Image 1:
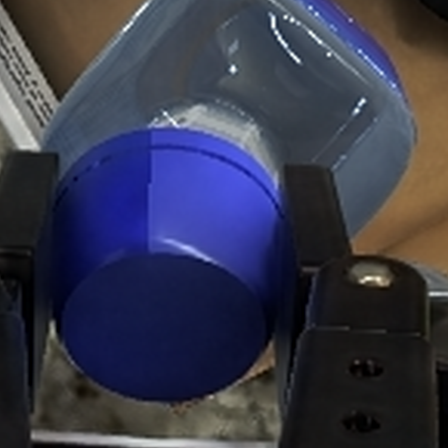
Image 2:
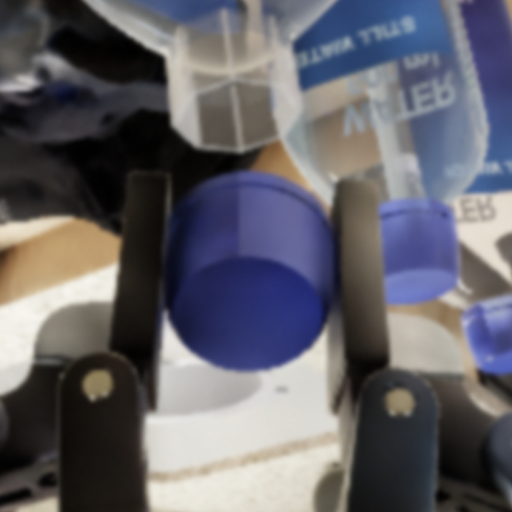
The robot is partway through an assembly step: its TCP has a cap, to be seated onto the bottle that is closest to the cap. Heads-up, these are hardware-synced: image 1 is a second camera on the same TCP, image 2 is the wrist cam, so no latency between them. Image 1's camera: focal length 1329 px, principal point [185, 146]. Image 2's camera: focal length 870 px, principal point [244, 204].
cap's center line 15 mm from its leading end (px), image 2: [247, 292]
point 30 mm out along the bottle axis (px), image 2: [254, 252]
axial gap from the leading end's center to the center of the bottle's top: 26.1 mm
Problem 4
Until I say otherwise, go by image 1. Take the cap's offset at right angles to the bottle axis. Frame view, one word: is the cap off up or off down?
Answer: up
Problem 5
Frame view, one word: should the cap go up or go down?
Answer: down
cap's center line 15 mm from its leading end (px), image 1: [164, 294]
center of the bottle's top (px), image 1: [189, 201]
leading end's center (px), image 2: [248, 241]
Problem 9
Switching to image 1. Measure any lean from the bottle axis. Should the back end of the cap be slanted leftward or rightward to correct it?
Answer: It should be slanted leftward.
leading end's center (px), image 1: [168, 219]
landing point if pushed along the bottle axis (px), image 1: [193, 184]
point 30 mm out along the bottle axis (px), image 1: [158, 245]
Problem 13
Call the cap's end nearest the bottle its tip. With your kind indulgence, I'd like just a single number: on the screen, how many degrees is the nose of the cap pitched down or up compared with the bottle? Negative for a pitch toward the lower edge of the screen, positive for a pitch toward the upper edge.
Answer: +27.3°
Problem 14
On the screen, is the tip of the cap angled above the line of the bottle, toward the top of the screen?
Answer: Yes
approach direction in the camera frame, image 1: [0.14, -0.15, 0.98]
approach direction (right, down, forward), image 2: [-0.11, -0.87, 0.49]
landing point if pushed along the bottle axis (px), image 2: [234, 125]
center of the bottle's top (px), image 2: [237, 117]
